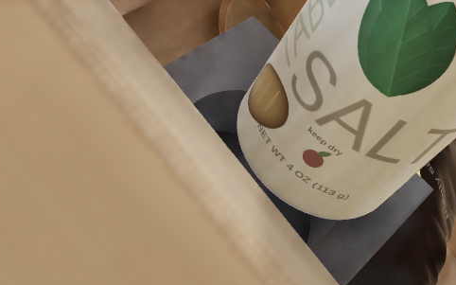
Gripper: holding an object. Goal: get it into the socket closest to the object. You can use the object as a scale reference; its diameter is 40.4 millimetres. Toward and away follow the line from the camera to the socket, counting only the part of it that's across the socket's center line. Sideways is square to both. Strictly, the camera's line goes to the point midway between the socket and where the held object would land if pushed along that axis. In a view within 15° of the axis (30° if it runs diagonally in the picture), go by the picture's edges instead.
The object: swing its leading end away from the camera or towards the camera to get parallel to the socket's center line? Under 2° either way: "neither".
neither
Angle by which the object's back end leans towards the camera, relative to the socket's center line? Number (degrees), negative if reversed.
-1
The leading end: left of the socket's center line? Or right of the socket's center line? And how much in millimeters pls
Right, 6.8 mm
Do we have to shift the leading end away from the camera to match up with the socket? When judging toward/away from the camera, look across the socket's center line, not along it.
No
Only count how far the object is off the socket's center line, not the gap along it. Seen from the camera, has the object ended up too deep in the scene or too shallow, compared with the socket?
Too deep
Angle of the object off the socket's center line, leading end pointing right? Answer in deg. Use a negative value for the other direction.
0
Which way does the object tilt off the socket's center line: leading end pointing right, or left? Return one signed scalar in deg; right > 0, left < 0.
0
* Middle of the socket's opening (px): [262, 164]
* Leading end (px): [311, 148]
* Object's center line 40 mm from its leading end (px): [414, 30]
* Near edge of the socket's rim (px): [213, 221]
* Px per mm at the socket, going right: 4.1
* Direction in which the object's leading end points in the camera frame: [-0.33, 0.52, 0.79]
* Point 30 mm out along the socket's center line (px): [322, 87]
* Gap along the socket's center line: 9.2 mm
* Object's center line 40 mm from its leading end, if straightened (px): [412, 32]
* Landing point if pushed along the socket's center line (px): [294, 169]
